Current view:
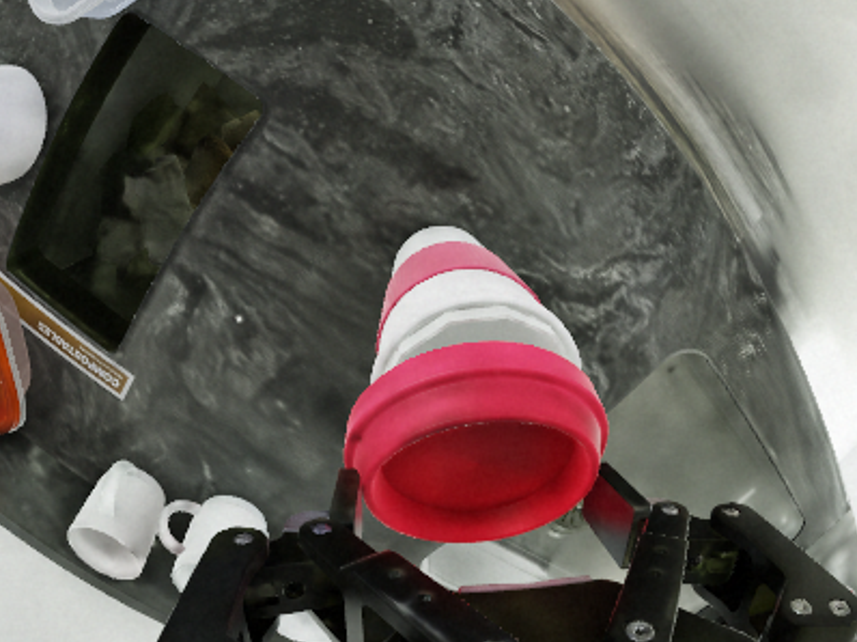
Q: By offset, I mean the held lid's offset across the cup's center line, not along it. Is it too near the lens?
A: Yes

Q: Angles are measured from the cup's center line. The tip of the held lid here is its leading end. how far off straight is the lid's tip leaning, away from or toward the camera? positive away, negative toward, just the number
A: -13°

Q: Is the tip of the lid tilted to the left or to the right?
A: The tip is tilted to the right.

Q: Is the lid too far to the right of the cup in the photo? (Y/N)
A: N
